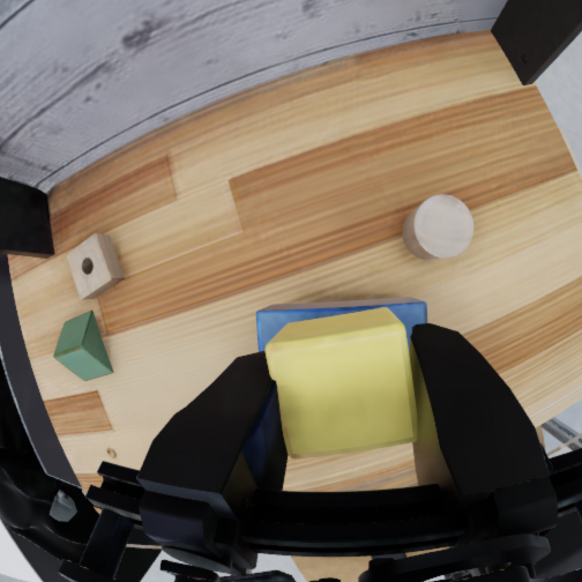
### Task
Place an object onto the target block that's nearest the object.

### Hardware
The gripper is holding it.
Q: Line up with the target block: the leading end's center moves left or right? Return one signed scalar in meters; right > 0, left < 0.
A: -0.0004
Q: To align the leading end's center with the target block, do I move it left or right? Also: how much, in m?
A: 0.0004 m left
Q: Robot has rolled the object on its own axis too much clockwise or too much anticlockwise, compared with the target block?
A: anticlockwise
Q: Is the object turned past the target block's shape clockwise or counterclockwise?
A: counterclockwise
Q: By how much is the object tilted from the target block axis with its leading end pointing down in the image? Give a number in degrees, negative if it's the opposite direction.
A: -1
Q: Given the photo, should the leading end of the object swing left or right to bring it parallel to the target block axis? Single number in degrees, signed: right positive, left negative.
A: -1
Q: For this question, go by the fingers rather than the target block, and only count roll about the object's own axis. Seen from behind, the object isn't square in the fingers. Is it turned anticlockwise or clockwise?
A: anticlockwise
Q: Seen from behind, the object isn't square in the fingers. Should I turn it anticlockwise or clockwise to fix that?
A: clockwise
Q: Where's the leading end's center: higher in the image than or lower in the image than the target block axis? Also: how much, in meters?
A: 0.0004 m lower
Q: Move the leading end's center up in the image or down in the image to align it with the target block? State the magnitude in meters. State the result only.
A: 0.0004 m up
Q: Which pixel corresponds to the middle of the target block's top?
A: [343, 347]
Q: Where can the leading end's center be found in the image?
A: [344, 362]
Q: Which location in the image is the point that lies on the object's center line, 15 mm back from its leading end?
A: [344, 377]
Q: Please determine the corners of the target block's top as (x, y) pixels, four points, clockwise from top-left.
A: [254, 310], [427, 300], [429, 379], [260, 388]
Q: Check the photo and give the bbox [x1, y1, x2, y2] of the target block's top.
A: [254, 300, 429, 388]
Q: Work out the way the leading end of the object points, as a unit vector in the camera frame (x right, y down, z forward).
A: [0.05, 0.08, 1.00]
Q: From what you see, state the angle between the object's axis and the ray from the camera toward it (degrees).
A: 16
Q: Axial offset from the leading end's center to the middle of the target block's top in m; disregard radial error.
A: Can't tell exactly from nearly end-on: about 0.0080 to 0.0210 m. A look from the side would help.
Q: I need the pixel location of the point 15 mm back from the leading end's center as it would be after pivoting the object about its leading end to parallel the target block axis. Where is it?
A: [345, 376]
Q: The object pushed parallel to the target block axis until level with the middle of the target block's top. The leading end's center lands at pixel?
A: [344, 349]
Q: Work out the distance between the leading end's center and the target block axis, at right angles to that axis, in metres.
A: 0.0006
